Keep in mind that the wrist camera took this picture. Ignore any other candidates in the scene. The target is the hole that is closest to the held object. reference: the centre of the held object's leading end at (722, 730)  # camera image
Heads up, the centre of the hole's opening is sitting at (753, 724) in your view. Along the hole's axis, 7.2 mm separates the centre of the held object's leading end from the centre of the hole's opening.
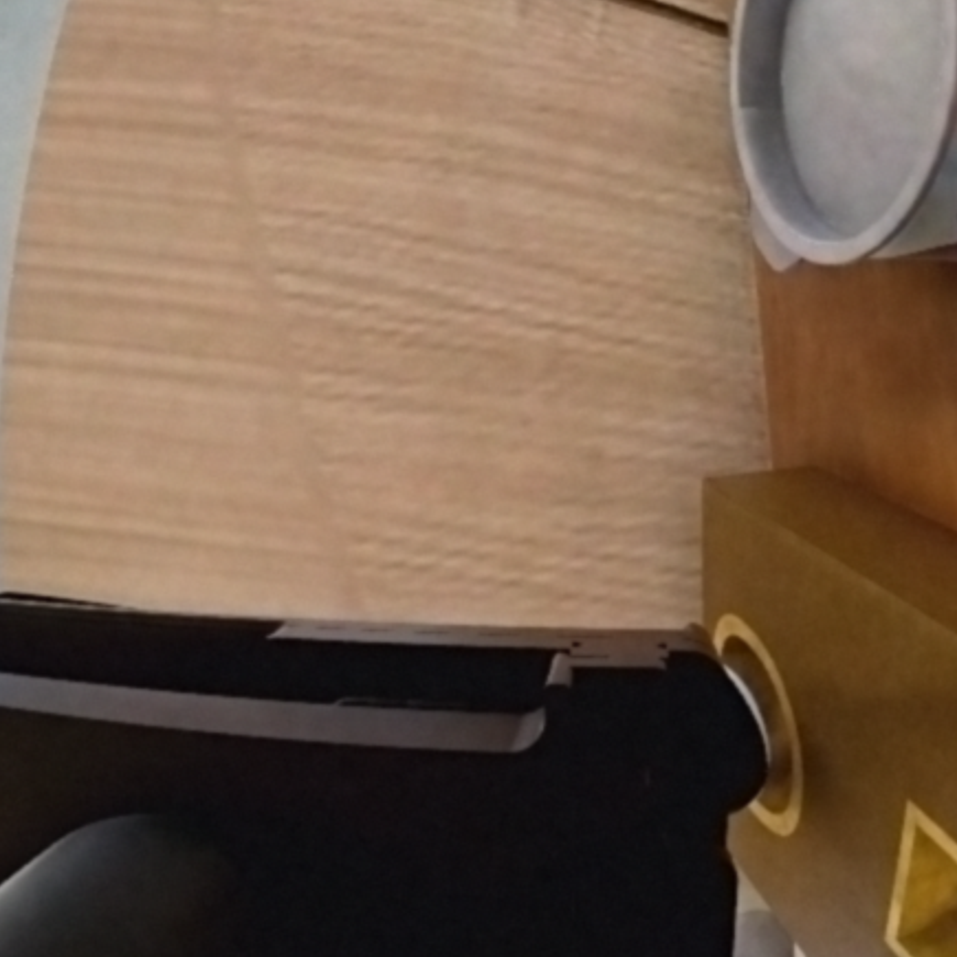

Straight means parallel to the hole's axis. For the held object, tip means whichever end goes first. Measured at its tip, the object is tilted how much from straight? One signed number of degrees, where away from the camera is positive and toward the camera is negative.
+20°
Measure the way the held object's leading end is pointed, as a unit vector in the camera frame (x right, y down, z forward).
[0.78, -0.04, 0.63]
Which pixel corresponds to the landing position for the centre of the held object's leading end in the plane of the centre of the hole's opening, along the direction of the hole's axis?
(753, 723)
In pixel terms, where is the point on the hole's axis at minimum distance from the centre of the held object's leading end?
(723, 731)
